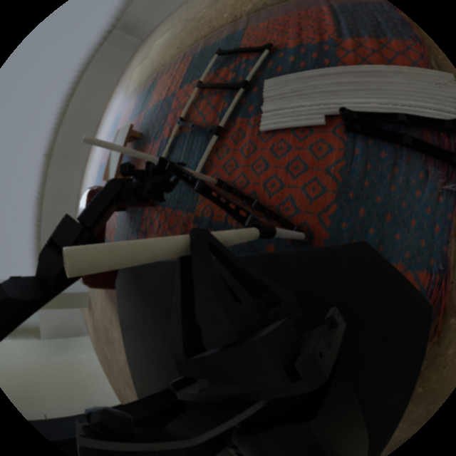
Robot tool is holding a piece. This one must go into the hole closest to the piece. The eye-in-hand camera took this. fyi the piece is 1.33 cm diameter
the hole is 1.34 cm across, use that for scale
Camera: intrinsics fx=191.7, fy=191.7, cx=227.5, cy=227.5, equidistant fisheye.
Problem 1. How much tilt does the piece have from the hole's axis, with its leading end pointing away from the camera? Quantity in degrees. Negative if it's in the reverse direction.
6
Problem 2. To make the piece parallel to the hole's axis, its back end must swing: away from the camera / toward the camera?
Away
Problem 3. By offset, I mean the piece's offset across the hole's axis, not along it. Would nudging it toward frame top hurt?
No
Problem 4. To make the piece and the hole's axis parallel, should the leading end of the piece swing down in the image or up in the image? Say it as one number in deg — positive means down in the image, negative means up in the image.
7
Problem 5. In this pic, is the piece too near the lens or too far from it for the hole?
Too near
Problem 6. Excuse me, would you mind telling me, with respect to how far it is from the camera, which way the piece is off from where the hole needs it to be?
Too near the camera
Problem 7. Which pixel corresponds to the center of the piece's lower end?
(254, 233)
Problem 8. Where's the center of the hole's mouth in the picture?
(255, 229)
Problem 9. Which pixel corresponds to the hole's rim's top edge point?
(256, 223)
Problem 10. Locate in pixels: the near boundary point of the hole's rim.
(261, 230)
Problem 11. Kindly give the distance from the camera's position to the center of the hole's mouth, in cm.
21.6 cm
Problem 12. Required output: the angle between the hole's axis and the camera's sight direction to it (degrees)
31°
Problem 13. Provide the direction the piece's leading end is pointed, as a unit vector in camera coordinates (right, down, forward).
[0.55, -0.05, 0.83]
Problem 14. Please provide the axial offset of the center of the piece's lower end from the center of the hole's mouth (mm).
6.3 mm
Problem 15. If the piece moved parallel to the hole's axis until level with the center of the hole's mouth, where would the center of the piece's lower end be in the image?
(257, 234)
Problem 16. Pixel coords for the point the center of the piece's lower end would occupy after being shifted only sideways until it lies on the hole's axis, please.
(252, 229)
